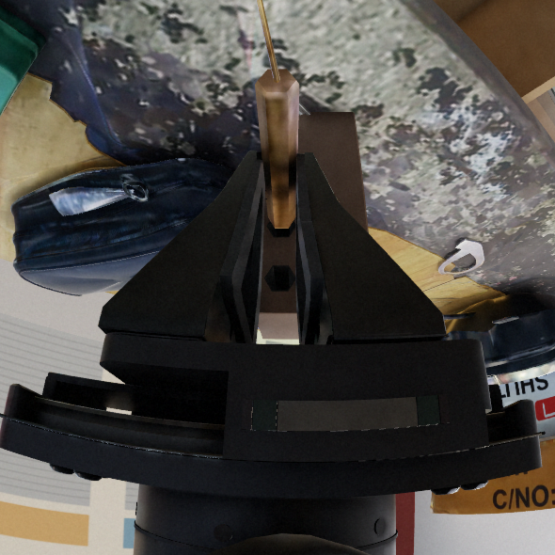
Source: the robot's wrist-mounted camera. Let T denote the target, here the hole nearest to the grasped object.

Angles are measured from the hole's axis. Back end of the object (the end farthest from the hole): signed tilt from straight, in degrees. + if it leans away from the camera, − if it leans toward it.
-5°
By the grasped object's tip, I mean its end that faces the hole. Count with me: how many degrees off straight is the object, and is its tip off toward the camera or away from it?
5 degrees, away from the camera.
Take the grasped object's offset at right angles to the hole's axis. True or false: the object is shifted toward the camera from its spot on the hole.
True
